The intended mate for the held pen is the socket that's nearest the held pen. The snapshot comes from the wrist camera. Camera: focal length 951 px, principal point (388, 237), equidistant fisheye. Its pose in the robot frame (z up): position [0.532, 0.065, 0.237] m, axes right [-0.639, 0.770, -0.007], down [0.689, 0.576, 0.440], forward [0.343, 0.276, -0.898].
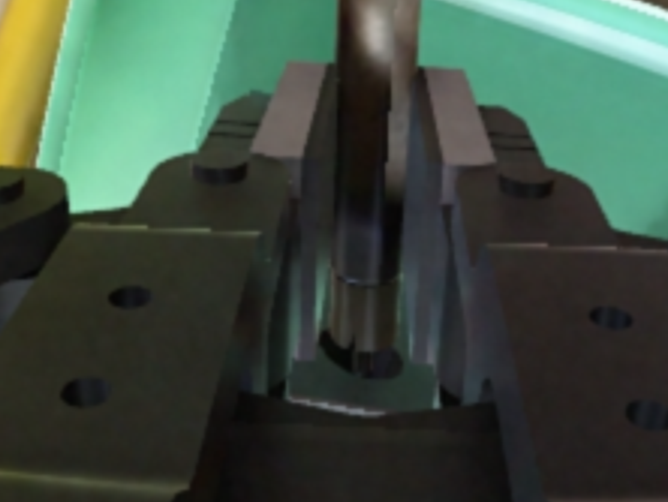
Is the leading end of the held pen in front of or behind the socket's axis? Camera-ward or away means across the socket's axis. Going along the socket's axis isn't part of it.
In front

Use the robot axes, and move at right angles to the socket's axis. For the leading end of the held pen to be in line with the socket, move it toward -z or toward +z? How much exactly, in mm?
-z, 7.0 mm

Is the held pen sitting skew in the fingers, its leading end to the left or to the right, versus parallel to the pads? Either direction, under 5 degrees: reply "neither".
neither

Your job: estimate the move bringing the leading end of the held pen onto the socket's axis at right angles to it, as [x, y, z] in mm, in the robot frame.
[0.0, -0.1, -7.0]

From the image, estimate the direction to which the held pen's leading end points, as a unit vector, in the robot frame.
[0.80, 0.60, -0.04]

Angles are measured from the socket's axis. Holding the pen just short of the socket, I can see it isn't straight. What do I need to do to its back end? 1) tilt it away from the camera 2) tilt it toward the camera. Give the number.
1

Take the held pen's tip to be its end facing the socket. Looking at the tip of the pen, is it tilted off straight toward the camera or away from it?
Away

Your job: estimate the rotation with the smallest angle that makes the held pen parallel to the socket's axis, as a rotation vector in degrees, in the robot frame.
[1, -2, -16]

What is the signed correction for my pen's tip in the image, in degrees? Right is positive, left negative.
-15°

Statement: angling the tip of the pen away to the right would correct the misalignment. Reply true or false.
false

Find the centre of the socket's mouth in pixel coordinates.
(361, 352)

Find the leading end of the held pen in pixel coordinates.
(361, 375)

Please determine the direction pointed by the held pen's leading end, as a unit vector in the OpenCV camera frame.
[-0.05, 0.88, 0.47]

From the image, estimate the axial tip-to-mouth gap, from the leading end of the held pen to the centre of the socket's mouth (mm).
0.8 mm

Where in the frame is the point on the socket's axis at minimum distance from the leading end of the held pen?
(362, 348)

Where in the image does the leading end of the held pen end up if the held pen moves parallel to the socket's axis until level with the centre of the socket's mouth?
(360, 379)
